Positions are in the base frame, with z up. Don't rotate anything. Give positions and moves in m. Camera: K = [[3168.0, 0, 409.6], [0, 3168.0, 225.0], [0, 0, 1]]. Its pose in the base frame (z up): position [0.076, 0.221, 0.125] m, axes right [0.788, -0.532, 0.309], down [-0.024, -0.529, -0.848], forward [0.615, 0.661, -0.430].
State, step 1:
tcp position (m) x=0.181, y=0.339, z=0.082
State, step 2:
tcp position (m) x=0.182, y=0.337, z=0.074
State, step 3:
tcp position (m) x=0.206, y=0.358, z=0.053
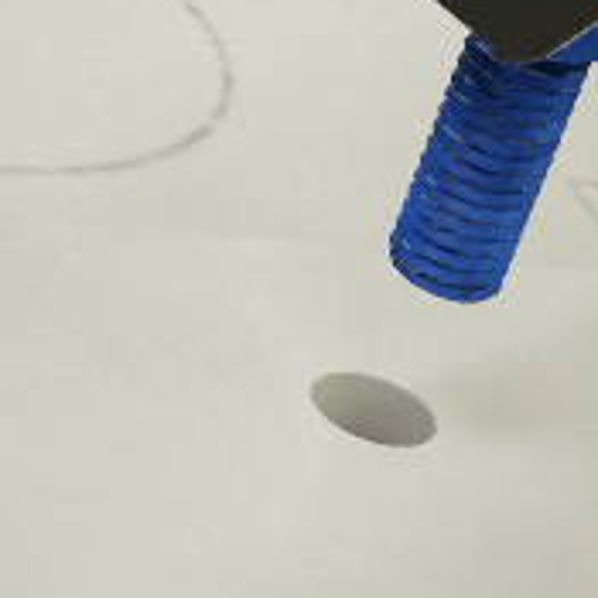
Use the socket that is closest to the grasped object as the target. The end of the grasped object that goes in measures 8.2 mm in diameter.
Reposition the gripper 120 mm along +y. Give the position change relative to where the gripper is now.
x=0.000, y=0.120, z=0.000
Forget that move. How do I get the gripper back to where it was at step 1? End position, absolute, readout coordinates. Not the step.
x=0.181, y=0.339, z=0.082
